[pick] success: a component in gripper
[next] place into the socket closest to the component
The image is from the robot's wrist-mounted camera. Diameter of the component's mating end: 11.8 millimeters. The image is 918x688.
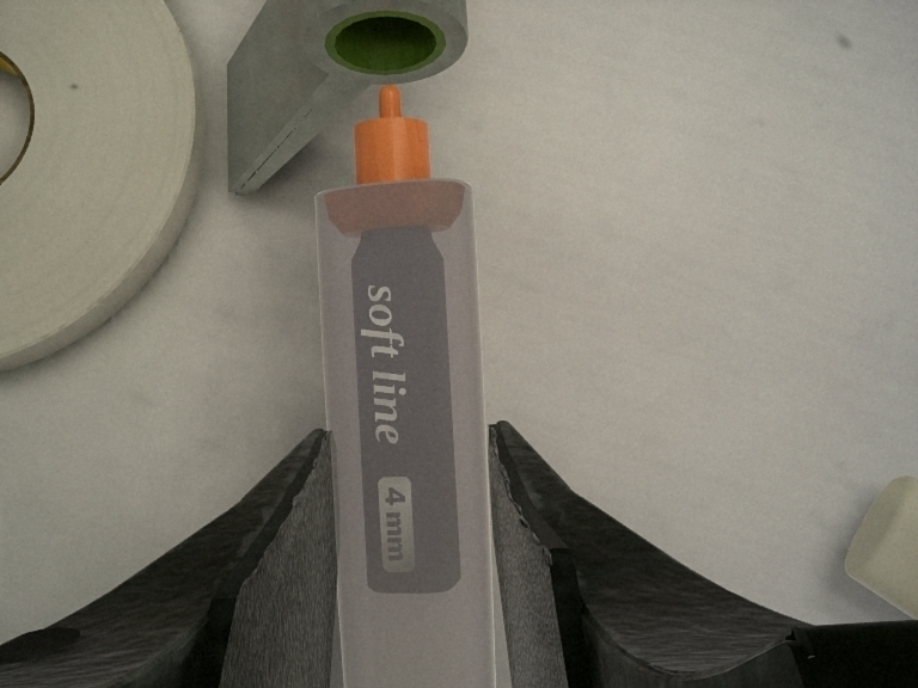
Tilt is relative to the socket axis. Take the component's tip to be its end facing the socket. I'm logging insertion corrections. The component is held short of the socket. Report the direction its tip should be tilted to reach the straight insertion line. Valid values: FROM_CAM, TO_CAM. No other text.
FROM_CAM

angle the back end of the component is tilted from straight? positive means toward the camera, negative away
-10°

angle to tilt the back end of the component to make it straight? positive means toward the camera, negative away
+10°
